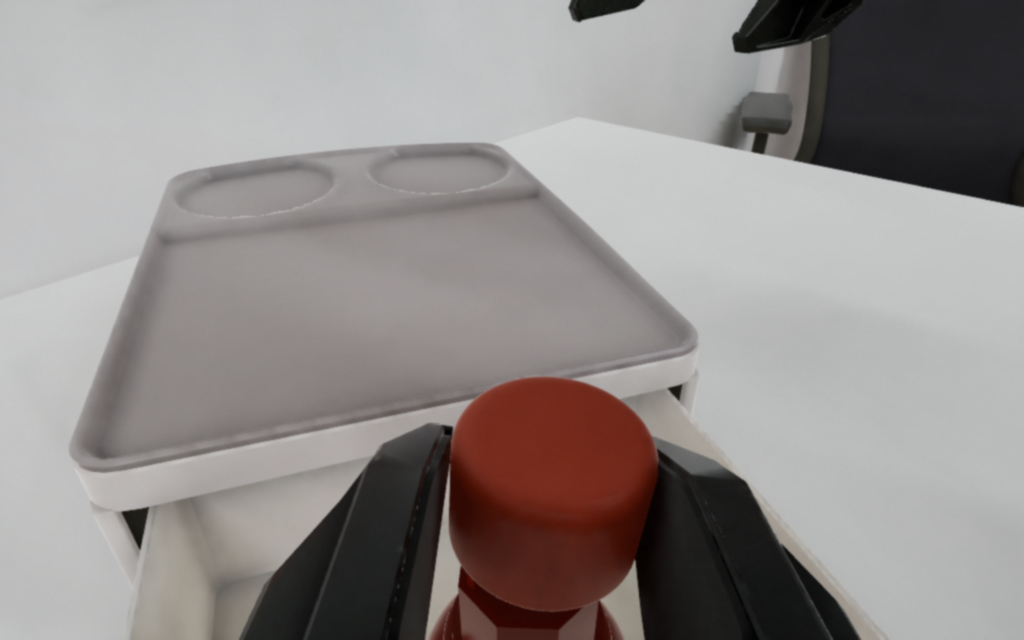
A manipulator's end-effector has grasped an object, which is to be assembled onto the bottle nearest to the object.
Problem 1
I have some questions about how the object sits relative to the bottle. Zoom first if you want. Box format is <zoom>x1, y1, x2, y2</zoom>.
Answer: <zoom>330, 290, 680, 640</zoom>
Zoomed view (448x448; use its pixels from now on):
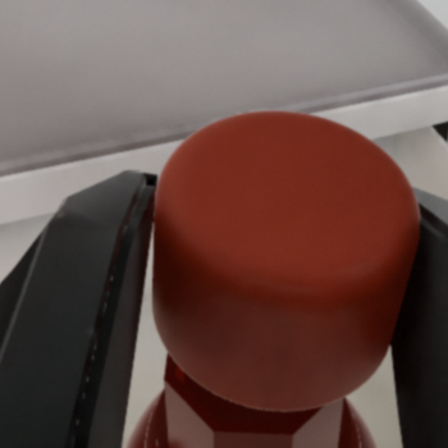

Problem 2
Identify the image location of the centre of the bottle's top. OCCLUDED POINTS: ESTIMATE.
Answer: (255, 348)

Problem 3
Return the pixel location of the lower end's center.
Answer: (272, 301)

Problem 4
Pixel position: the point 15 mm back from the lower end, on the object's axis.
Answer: (285, 216)

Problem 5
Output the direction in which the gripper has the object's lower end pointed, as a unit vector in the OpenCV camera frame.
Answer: [-0.07, 0.84, 0.54]

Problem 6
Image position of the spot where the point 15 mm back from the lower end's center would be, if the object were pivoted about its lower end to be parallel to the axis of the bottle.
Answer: (275, 215)

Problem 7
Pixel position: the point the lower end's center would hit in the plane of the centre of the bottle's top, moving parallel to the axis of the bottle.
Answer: (270, 350)

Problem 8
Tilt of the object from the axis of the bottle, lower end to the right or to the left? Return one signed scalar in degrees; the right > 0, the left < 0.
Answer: -4.2

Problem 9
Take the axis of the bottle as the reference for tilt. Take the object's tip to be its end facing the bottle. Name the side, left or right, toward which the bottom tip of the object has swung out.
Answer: left
